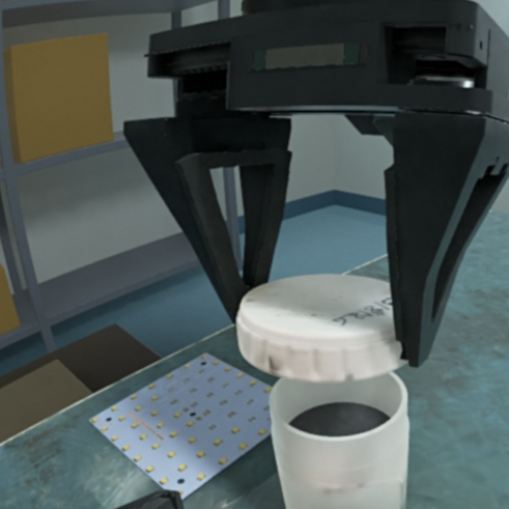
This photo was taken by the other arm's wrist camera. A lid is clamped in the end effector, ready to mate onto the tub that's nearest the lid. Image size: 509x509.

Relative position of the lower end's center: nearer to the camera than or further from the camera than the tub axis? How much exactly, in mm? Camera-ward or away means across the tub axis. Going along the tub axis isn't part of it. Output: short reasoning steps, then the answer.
Lower end at (328, 341), tub at (337, 394)
Gap along the axis ≈ 26.2 mm
Pushed straight on, it lands at (332, 401)
Its miss has a component of 6.3 px nearer to the camera
Scale that way ≈ 1.57 px/mm
Offset = 6.3 / 1.57 = 4.0 mm
Answer: Nearer, 4.0 mm
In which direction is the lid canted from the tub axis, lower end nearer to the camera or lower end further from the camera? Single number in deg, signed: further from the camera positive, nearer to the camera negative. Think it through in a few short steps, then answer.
Lower end at (328, 341)
10 mm back along its center line: (328, 314)
If it were straight, that would be at (327, 315)
The difference has a component of 1.4 px further from the camera
At about 1.34 px/mm, that's 1.4 / 1.34 = 1.0 mm
Its back end leans asin(1.0 / 10) = 6° that way, so its lower end points nearer to the camera
Answer: -6
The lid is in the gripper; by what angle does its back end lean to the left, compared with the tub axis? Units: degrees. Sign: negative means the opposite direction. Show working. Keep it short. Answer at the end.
Lower end at (328, 341)
10 mm back along its center line: (328, 314)
If it were straight, that would be at (327, 315)
The difference has a component of 1.3 px to the right
At about 2.93 px/mm, that's 1.3 / 2.93 = 0.4 mm
Its back end leans asin(0.4 / 10) = 2° that way, so its lower end points to the left
Answer: -2
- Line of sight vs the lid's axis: 66°
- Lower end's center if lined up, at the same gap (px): (334, 335)
